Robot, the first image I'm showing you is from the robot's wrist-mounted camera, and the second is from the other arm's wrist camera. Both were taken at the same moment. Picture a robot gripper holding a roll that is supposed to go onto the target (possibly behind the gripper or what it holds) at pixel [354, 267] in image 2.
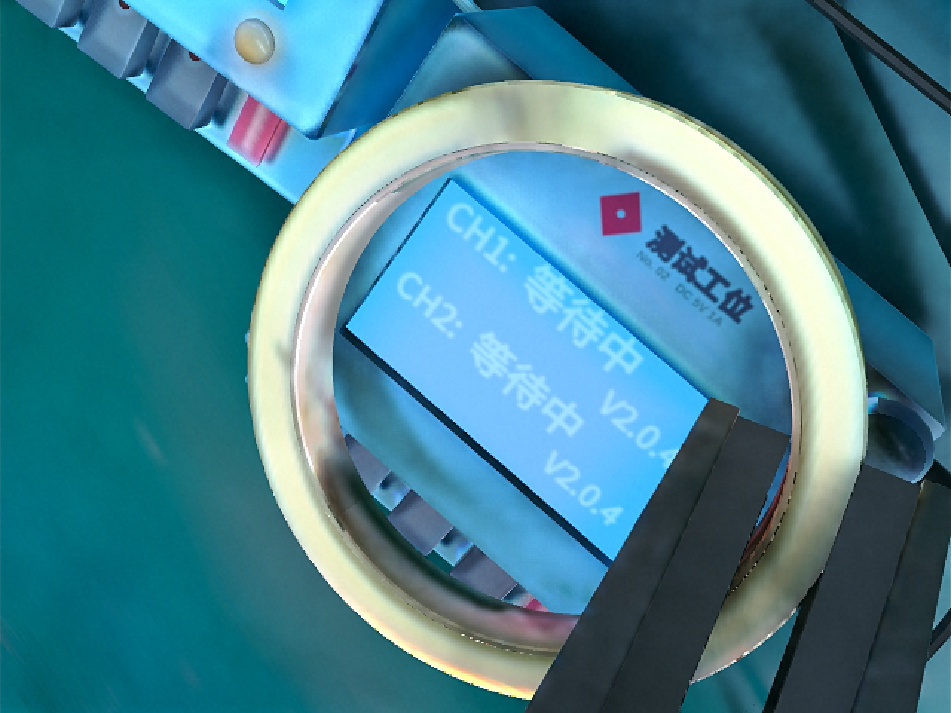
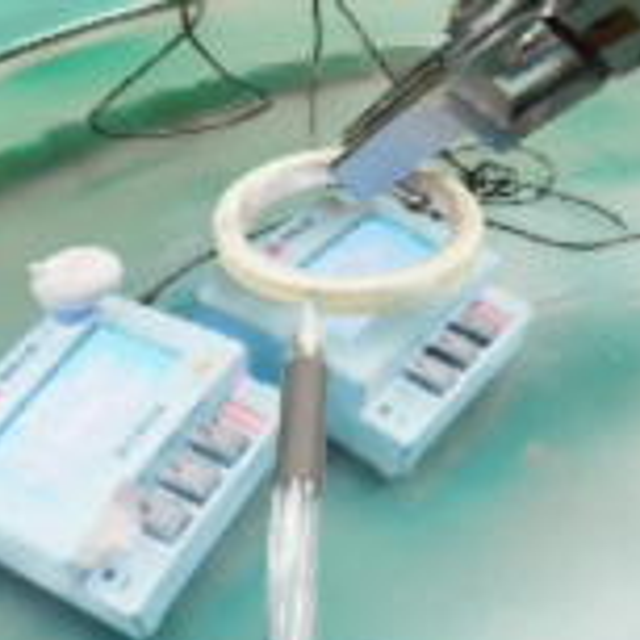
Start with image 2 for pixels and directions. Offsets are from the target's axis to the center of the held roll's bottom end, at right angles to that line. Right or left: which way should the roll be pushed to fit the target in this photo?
It should be pushed to the right.
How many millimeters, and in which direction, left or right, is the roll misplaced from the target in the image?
4.2 mm, left
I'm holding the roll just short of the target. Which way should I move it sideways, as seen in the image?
Right.
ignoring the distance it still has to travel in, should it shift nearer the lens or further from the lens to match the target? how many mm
nearer the lens, 2.4 mm
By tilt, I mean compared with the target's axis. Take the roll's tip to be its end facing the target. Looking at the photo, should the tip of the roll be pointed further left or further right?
It should be pointed further left.
